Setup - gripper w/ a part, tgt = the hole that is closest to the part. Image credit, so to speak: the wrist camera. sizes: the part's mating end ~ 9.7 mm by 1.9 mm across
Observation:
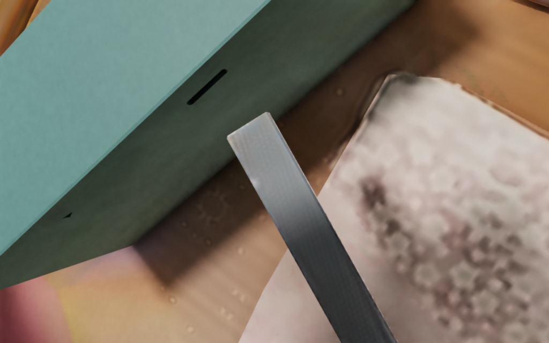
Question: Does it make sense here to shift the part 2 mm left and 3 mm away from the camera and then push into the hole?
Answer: No. Tilt the part's rear end 8 degrees right and 8 degrees towards the camera, pivoting on its leading end. Then make that move, and push it straight in.

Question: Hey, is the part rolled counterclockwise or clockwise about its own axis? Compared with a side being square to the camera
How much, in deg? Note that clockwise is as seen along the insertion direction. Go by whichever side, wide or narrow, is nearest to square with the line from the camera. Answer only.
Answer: counterclockwise, 15 degrees
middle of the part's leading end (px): (246, 123)
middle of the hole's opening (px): (206, 87)
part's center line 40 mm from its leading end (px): (350, 307)
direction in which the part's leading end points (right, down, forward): [-0.49, -0.87, 0.00]
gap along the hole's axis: 12 mm
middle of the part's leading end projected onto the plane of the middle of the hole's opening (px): (210, 76)
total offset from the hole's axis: 4 mm
